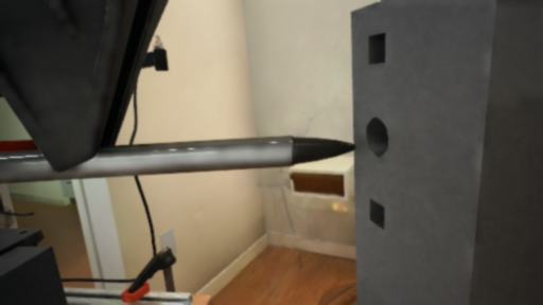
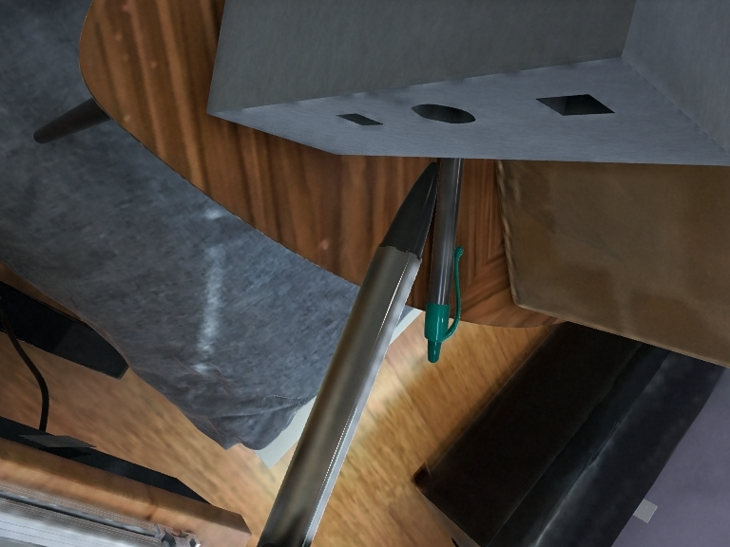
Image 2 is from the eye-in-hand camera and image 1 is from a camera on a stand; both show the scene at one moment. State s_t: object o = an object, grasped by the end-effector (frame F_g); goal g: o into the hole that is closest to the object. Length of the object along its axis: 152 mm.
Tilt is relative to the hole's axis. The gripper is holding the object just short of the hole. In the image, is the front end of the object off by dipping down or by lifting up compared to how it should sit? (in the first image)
down
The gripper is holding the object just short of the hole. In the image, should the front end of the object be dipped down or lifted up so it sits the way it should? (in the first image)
up
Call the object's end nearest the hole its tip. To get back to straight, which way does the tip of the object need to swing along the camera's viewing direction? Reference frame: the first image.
Away from the camera
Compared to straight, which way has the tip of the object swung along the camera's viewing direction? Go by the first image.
Toward the camera
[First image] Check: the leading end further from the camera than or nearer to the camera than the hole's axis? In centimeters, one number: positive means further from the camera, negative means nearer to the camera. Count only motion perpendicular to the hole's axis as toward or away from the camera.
-0.15
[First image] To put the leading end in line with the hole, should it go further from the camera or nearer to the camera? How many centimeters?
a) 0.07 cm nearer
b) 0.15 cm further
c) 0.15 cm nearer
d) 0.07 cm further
b
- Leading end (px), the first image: [355, 147]
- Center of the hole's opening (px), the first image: [376, 137]
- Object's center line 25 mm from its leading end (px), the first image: [270, 151]
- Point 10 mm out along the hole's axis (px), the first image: [347, 142]
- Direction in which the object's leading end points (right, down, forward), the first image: [1.00, -0.05, 0.02]
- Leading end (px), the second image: [435, 163]
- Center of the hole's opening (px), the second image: [443, 114]
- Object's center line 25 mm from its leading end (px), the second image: [387, 284]
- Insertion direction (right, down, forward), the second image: [0.21, -0.97, -0.10]
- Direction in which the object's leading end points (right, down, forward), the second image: [0.37, -0.92, 0.10]
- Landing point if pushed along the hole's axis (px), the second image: [445, 117]
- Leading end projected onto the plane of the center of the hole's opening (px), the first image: [380, 142]
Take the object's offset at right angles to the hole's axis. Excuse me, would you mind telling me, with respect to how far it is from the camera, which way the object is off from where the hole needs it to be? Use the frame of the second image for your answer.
Too far from the camera
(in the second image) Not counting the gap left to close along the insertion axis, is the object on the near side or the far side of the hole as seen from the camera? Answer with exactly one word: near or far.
far
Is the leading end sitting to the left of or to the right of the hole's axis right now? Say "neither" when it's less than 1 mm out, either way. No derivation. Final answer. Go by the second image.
neither
